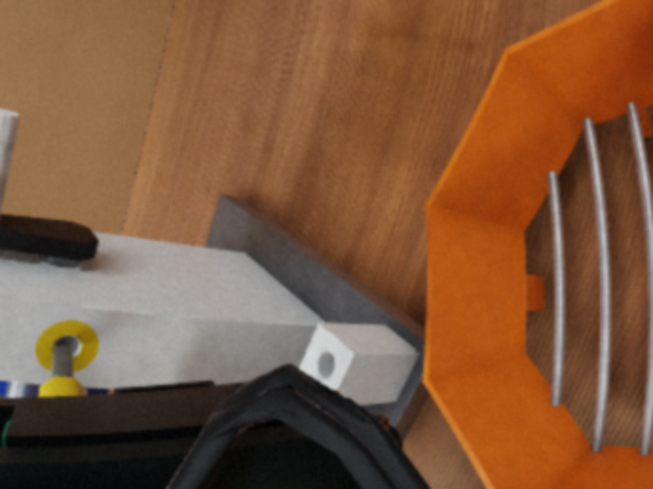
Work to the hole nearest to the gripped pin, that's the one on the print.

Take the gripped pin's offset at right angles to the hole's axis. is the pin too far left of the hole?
yes

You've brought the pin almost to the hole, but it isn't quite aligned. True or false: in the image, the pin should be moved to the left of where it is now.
False

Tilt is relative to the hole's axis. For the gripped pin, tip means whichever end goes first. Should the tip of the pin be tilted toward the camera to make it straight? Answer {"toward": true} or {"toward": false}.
{"toward": true}

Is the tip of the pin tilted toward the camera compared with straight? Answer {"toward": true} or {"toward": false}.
{"toward": false}

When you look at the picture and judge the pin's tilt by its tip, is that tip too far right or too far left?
The tip is too far right.
